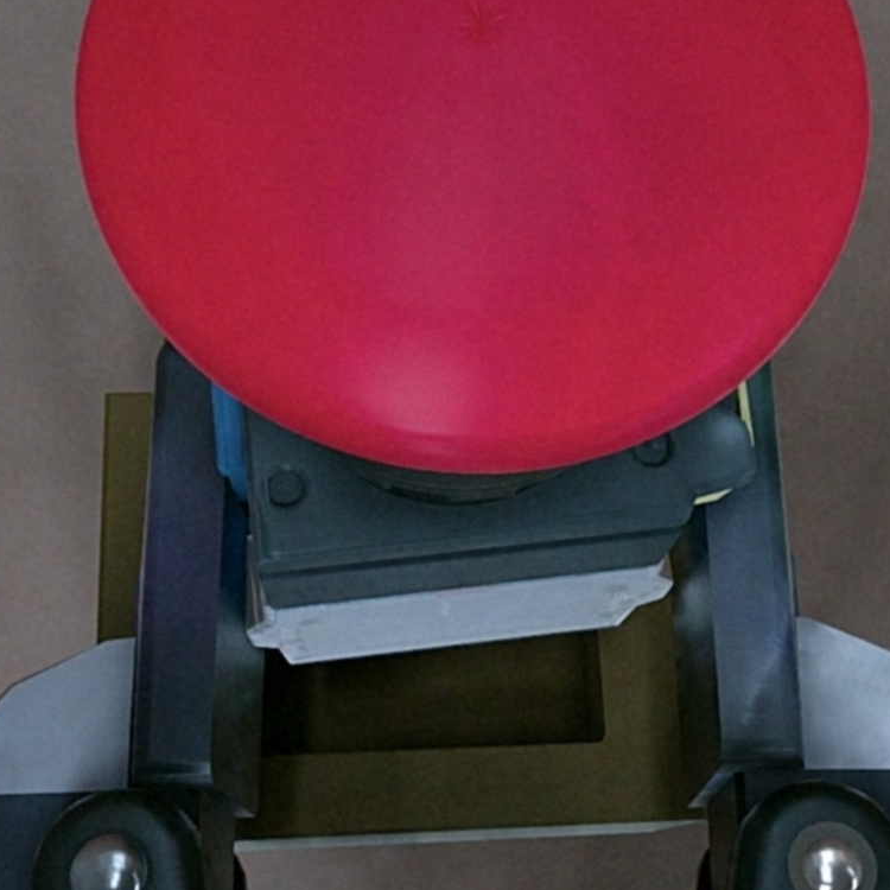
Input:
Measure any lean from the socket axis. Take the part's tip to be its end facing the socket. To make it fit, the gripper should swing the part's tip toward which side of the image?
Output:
Left
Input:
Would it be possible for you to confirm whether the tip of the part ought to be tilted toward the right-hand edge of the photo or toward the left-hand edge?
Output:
It ought to be tilted toward the left-hand edge.
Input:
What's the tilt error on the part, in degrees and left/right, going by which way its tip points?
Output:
2.1° right
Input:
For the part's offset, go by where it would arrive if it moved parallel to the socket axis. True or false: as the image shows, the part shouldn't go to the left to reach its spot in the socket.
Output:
False
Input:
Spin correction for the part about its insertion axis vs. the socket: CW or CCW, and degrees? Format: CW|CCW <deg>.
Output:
CW 4.7
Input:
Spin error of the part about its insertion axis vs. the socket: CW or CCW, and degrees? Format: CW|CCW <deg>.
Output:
CCW 4.7
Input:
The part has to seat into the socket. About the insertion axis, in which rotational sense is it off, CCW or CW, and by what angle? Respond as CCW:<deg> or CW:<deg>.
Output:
CCW:4.7
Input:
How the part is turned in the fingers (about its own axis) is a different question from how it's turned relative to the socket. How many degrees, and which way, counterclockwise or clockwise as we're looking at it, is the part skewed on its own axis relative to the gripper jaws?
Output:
6.6 degrees counterclockwise
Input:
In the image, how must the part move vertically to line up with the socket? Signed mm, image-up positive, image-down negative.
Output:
-5.8 mm
